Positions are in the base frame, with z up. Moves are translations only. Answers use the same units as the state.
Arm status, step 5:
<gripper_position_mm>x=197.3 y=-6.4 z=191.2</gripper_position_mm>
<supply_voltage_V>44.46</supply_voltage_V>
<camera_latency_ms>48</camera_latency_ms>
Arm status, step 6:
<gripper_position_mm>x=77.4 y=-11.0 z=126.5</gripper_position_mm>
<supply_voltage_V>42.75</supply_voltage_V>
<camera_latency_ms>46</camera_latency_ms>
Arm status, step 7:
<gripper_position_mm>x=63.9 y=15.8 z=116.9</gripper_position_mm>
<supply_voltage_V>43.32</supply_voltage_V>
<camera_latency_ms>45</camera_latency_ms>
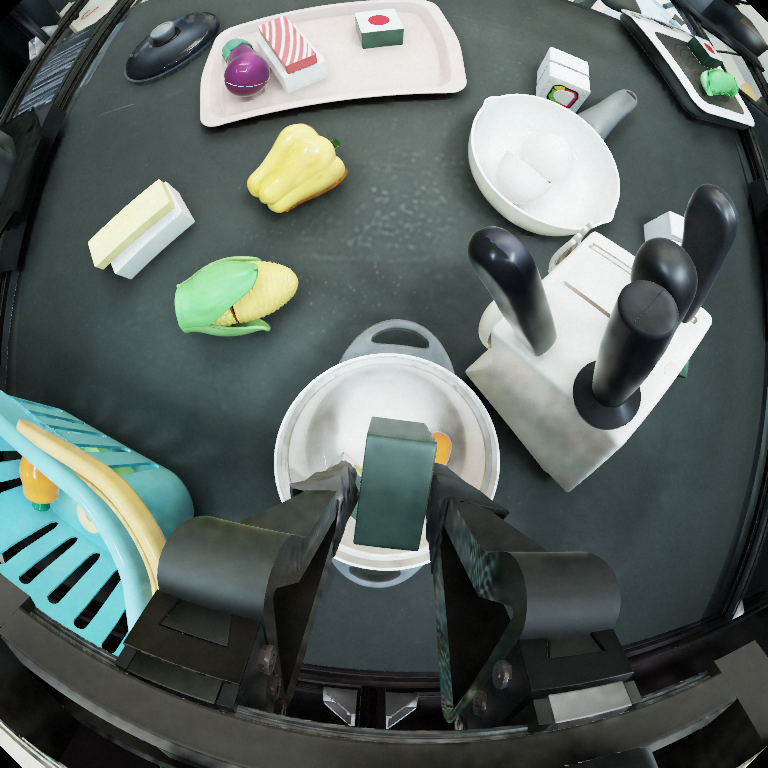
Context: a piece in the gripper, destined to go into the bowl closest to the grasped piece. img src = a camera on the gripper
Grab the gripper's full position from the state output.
x=63.9 y=15.8 z=116.9
